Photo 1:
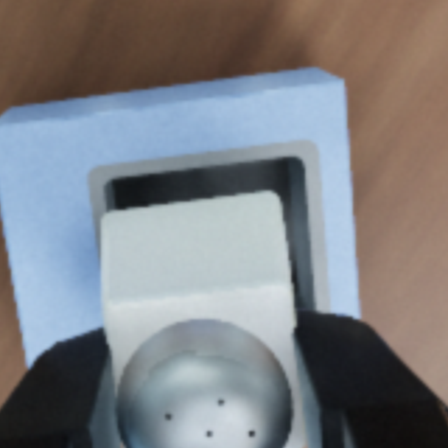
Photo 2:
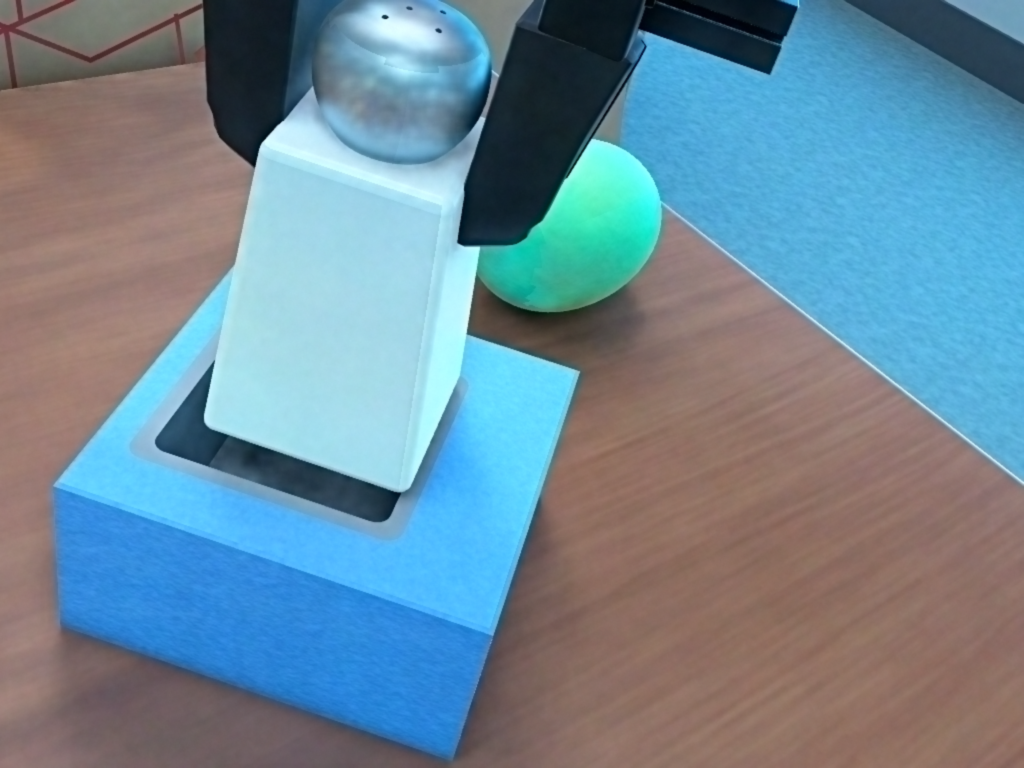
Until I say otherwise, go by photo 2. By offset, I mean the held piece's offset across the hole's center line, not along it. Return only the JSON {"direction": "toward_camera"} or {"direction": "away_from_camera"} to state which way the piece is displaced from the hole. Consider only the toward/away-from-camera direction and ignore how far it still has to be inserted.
{"direction": "away_from_camera"}
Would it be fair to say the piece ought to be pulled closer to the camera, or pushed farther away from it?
pulled
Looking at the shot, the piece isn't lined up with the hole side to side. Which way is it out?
Right
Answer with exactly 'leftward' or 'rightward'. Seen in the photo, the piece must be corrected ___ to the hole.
leftward
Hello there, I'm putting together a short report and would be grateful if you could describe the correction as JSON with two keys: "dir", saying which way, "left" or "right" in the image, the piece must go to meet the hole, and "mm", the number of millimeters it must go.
{"dir": "left", "mm": 4}
